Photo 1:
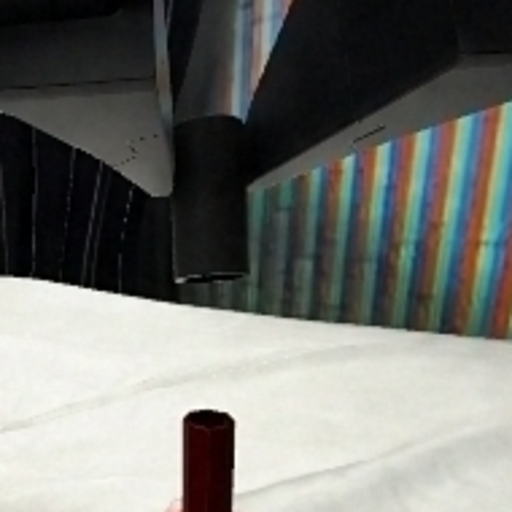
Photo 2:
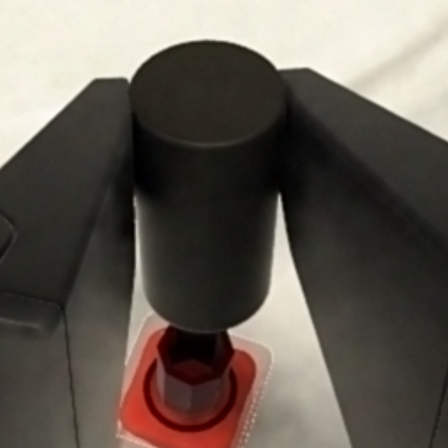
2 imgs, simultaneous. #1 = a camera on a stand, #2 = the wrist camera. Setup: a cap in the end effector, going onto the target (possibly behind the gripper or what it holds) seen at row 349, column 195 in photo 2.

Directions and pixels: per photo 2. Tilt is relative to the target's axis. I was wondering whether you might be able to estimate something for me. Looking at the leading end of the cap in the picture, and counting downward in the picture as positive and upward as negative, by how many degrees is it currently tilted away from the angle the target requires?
+17°
